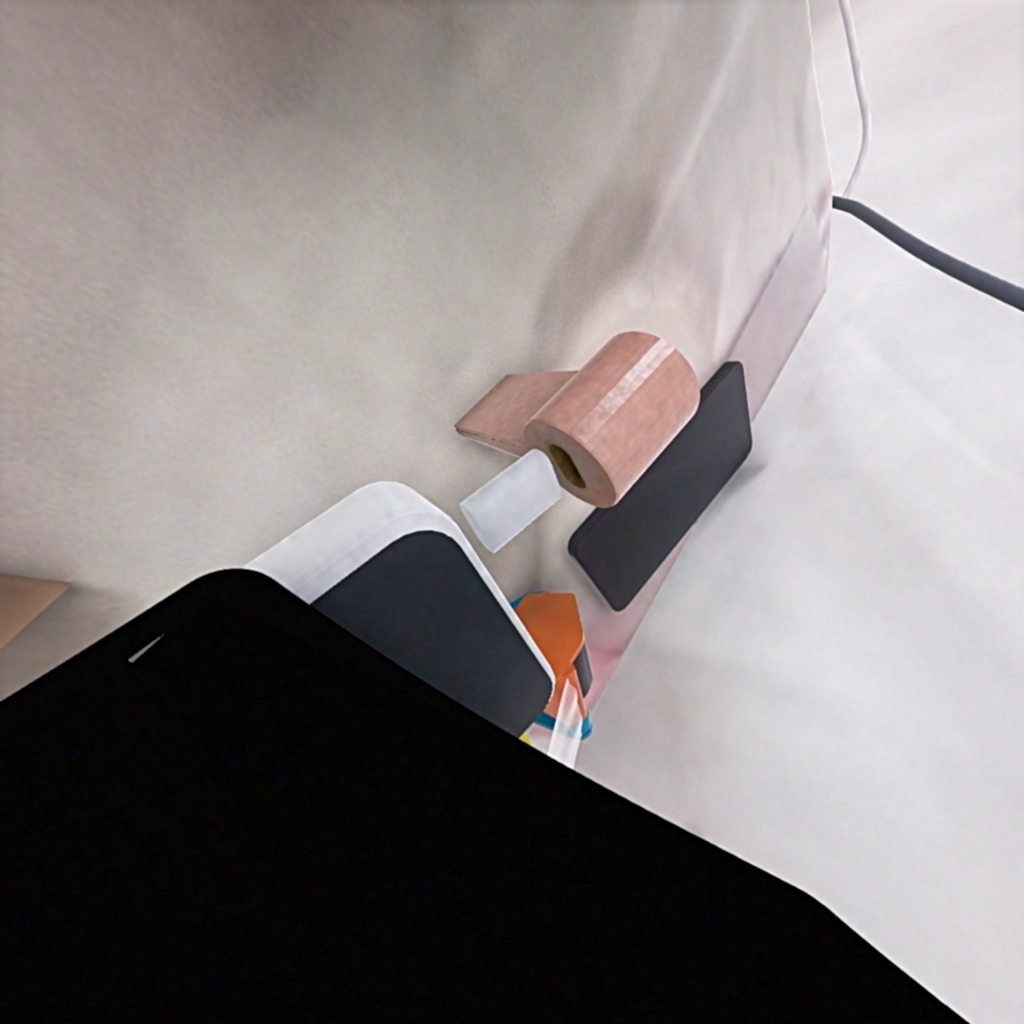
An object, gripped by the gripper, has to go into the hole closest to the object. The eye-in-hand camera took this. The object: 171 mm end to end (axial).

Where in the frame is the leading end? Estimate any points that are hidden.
(546, 474)

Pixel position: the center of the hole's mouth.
(567, 467)

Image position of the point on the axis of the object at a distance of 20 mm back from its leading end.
(483, 525)

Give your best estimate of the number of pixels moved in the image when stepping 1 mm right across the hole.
4.1

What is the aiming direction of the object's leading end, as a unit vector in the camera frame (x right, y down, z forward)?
[0.74, -0.61, 0.30]

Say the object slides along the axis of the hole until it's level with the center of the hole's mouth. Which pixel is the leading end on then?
(560, 459)

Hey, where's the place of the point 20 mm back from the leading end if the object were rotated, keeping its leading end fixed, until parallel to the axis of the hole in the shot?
(489, 534)

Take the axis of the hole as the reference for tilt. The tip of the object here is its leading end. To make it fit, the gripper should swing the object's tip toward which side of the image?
Left

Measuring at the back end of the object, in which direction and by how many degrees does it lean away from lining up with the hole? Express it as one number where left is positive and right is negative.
+7°

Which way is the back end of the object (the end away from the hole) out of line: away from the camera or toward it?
Toward it

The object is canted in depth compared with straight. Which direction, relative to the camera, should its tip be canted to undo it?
Toward the camera

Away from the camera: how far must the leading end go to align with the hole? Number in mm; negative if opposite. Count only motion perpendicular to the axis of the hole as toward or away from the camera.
0.3
